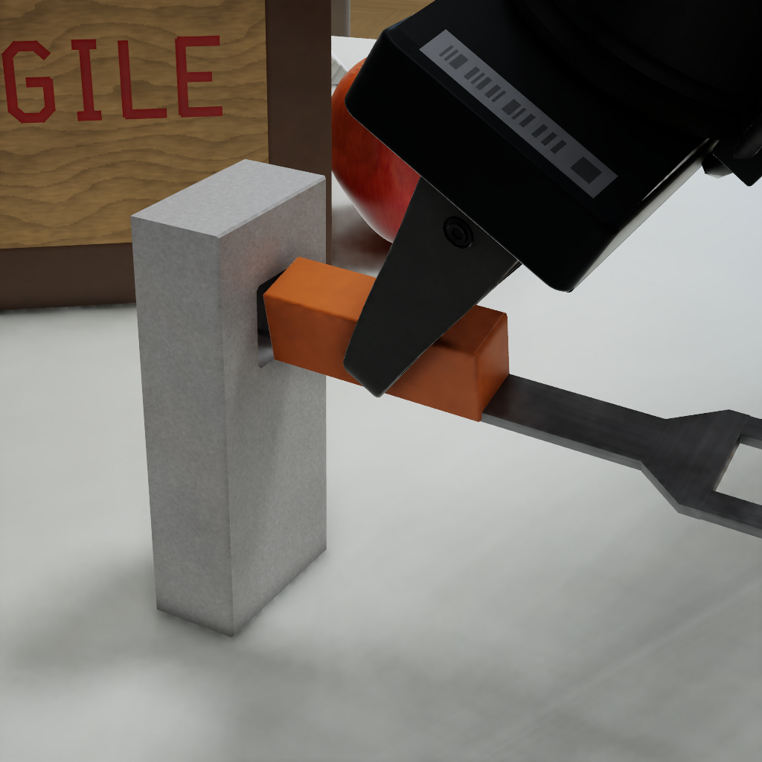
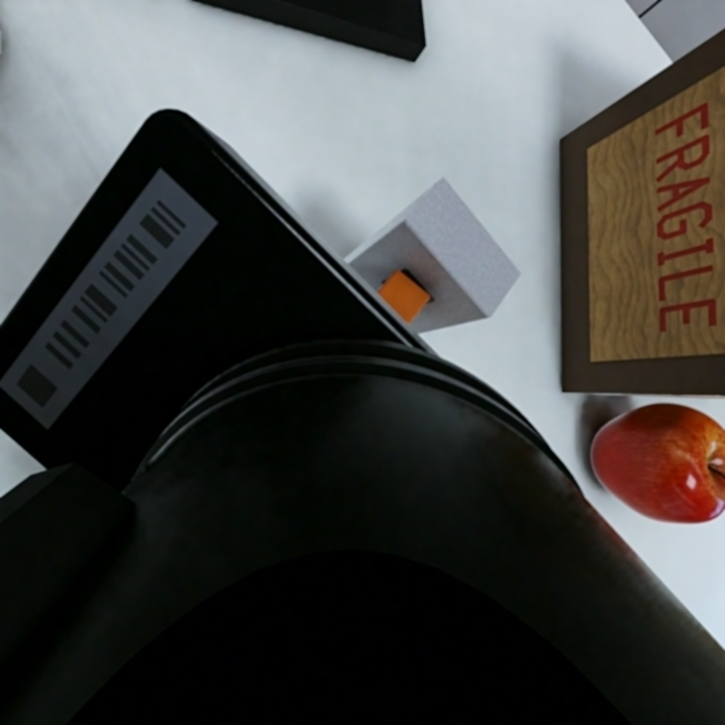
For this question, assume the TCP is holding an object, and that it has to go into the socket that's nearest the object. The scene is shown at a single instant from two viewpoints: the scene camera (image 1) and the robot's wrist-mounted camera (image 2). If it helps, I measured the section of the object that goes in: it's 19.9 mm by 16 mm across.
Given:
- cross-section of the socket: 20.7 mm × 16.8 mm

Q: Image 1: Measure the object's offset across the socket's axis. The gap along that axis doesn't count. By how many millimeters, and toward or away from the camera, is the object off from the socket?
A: 1.9 mm toward the camera.
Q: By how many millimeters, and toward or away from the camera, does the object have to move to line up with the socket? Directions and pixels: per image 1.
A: 1.9 mm away from the camera.
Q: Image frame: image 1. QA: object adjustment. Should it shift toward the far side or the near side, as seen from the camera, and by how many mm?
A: Far side, 1.9 mm
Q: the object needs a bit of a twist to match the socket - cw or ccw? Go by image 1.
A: cw
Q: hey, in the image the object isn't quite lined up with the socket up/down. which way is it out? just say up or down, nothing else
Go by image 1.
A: up
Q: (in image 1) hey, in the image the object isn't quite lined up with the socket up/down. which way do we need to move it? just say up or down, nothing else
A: down
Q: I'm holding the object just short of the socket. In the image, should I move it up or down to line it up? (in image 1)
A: down
